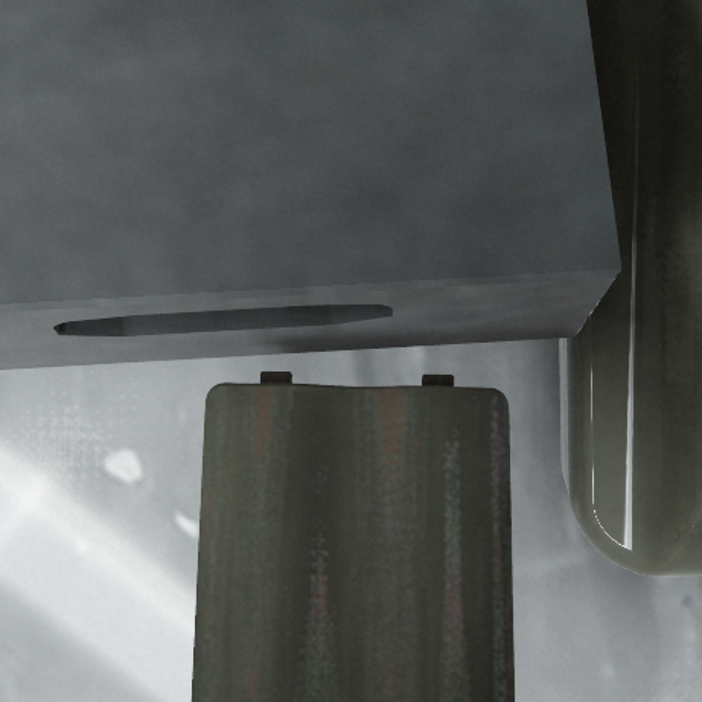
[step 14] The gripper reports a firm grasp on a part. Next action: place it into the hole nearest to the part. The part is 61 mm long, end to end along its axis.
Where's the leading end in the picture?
(357, 371)
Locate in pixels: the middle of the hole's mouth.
(223, 320)
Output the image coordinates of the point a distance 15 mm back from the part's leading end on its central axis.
(354, 558)
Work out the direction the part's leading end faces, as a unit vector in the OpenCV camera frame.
[0.02, -0.96, 0.28]
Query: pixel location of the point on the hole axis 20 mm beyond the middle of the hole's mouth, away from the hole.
(232, 571)
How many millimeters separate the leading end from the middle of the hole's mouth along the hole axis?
5 mm
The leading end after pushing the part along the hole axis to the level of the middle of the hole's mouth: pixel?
(353, 318)
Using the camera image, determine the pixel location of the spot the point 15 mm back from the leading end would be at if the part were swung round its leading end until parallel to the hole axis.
(369, 558)
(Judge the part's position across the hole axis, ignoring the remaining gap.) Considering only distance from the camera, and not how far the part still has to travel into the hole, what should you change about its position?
Move it closer to the camera
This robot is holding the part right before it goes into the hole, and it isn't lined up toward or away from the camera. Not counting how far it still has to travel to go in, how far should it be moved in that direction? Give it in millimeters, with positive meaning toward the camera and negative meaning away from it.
+1 mm
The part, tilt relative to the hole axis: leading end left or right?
right
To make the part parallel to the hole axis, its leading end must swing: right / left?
left
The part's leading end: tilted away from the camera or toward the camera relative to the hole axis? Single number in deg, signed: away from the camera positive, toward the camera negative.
-1
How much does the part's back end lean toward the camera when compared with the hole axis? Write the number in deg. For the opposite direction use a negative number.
-1
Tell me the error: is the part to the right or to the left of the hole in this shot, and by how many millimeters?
To the right, 11 millimeters
